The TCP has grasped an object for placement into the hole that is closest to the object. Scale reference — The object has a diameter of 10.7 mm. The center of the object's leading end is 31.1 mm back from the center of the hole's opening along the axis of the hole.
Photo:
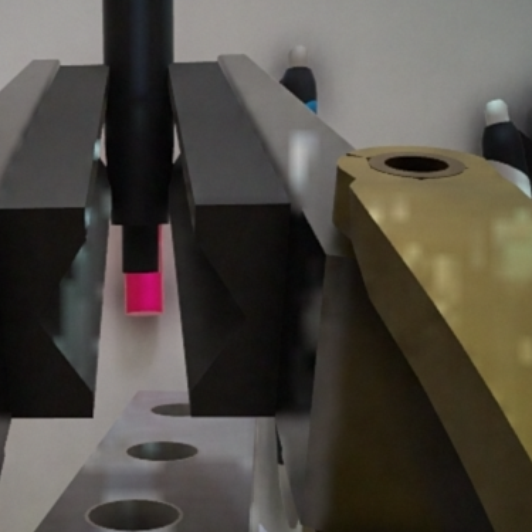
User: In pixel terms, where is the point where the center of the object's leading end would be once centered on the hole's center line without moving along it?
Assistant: [158, 269]

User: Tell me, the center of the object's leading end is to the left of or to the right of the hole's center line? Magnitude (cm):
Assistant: Left, 0.28 cm

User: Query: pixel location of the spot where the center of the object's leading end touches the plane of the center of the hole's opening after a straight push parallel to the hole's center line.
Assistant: [145, 463]

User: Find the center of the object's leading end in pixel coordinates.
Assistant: [140, 272]

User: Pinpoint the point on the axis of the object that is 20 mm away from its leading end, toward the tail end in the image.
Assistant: [139, 143]

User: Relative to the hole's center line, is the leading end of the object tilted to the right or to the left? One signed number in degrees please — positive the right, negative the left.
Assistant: -1

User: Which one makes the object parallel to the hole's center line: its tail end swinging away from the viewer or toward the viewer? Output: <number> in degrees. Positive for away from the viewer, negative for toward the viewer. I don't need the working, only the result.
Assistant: 2

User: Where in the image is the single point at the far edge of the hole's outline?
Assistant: [161, 441]

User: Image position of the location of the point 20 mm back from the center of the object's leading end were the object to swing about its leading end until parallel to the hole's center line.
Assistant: [137, 143]

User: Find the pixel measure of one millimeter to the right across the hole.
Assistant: 5.9

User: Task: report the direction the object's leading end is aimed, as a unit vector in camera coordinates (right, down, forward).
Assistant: [0.02, 0.99, 0.15]

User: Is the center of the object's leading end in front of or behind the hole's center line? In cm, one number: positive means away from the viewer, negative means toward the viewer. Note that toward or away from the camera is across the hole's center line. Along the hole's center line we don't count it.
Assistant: -0.74

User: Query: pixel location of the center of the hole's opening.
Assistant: [162, 450]
